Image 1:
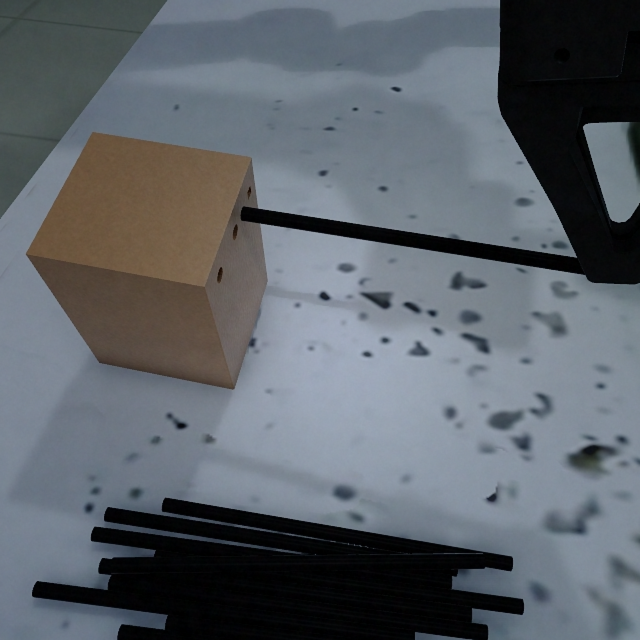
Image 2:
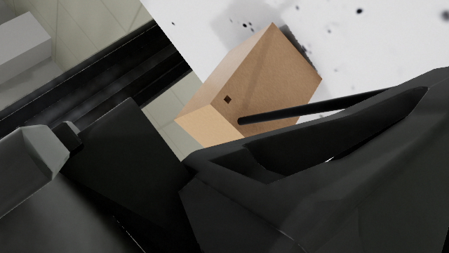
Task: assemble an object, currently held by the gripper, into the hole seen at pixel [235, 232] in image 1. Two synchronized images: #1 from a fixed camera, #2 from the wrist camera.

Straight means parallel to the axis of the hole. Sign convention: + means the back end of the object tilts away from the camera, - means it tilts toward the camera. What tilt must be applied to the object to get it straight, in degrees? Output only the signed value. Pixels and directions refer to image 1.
+3
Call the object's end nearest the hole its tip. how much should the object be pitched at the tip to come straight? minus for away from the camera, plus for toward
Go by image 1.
+3°
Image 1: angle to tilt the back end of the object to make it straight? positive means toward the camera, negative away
-3°
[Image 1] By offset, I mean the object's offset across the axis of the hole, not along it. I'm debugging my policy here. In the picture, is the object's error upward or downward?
Upward
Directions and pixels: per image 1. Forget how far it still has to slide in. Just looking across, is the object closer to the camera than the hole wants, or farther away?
closer
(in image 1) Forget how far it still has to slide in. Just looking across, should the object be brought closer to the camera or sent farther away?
farther away
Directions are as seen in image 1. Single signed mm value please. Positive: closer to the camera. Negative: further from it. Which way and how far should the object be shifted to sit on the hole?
-2
